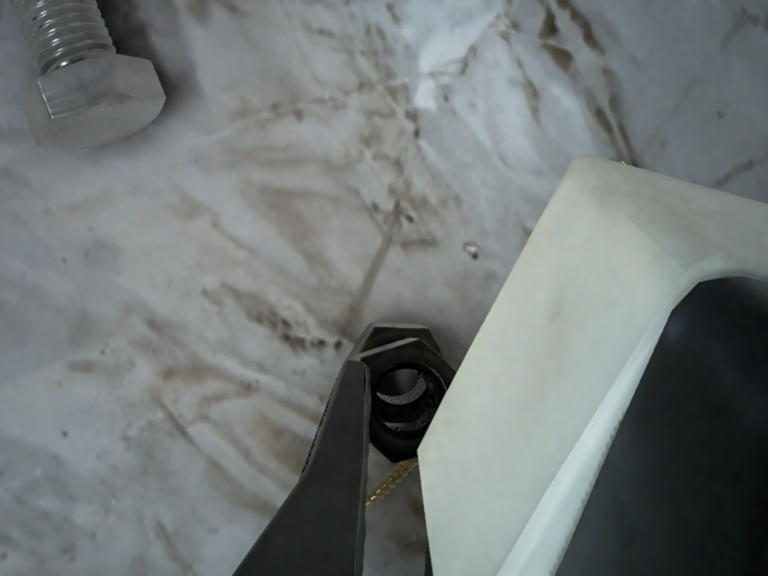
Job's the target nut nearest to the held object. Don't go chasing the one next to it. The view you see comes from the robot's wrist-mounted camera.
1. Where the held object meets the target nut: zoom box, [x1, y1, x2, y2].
[290, 260, 520, 490]
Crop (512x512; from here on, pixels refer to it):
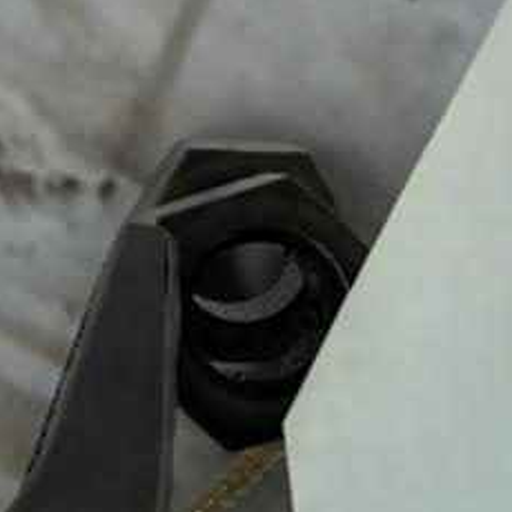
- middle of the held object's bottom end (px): (239, 301)
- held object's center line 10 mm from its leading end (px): (259, 312)
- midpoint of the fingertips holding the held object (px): (259, 297)
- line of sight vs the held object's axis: 11°
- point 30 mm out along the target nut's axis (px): (299, 315)
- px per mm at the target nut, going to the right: 10.3

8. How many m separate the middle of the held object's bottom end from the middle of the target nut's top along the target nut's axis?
Unclear from nearly end-on: roughly 0.000 to 0.019 m. A side view would settle it.
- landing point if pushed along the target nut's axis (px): (223, 282)
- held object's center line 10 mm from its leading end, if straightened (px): (256, 322)

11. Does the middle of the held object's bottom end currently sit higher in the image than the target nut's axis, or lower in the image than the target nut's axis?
lower

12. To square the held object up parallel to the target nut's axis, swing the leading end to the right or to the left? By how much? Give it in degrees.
2° right

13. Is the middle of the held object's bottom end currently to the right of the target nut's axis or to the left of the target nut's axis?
left

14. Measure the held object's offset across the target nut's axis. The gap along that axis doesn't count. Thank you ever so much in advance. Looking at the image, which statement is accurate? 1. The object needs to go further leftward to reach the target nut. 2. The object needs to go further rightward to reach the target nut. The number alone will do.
2

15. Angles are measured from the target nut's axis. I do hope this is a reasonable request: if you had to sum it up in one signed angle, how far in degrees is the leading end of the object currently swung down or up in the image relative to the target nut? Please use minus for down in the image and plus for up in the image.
-5°

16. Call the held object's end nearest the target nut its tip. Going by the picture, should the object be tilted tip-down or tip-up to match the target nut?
tip-up
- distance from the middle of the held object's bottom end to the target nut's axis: 0.003 m
